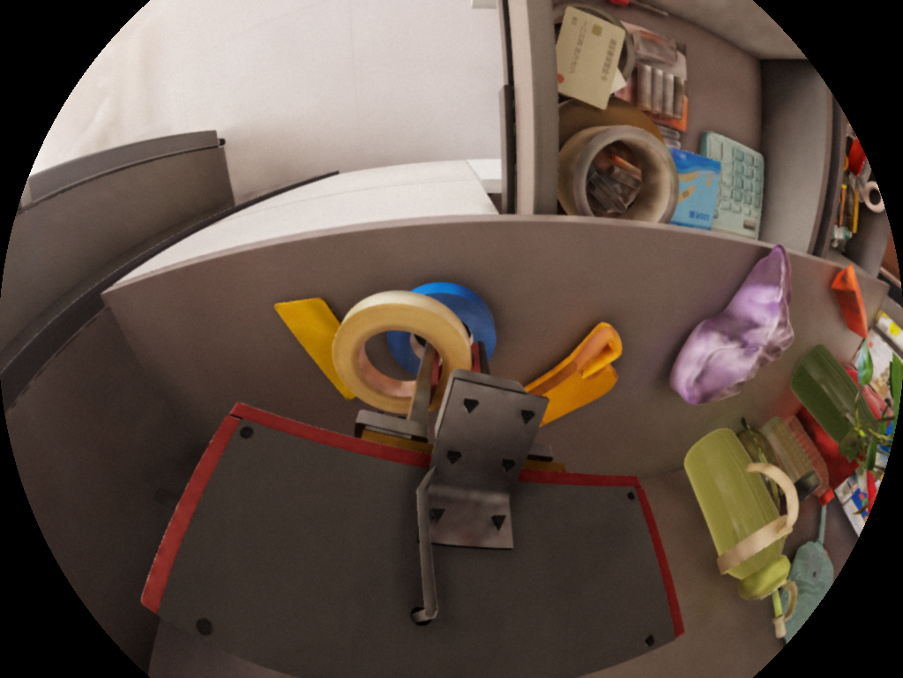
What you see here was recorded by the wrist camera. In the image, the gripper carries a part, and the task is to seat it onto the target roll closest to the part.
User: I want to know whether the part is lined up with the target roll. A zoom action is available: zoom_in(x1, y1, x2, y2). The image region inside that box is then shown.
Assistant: zoom_in(280, 210, 540, 470)
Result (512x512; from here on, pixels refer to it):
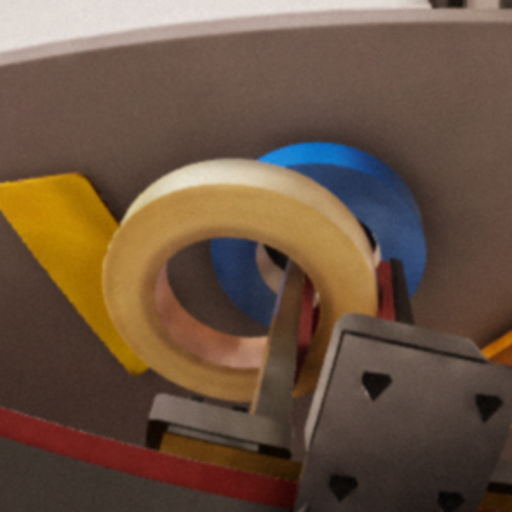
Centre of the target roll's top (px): (318, 260)

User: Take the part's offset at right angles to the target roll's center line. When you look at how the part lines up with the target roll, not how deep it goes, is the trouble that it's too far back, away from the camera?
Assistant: No

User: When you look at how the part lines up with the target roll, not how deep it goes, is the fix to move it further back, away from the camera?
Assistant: Yes
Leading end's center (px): (243, 278)
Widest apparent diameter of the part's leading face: 262 px
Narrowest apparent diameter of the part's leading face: 210 px
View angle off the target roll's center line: 36°
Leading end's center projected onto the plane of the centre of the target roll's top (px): (257, 218)

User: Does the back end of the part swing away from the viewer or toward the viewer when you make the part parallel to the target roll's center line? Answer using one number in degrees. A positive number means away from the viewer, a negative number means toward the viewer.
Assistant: 1
